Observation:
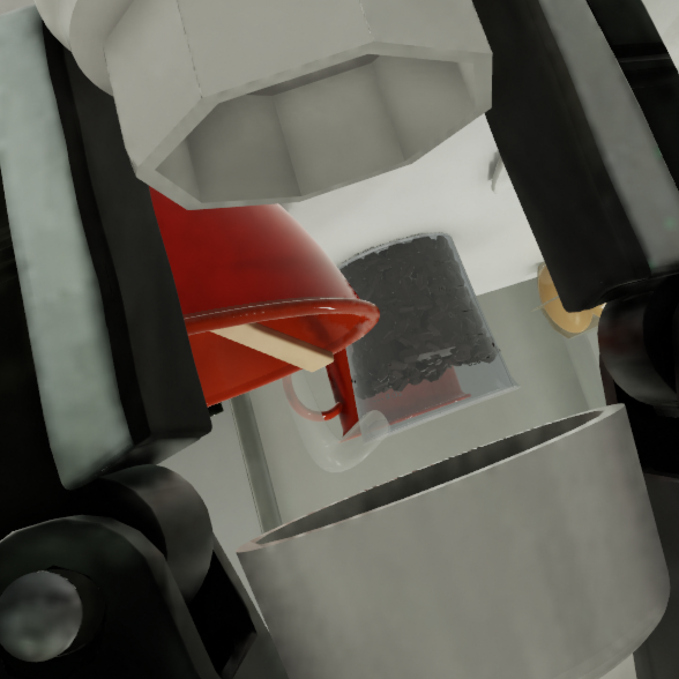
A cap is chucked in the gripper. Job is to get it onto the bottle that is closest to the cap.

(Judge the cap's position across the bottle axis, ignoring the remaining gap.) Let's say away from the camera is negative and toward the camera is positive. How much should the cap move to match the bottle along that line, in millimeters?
+14 mm
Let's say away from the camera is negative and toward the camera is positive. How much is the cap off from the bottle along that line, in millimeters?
-14 mm
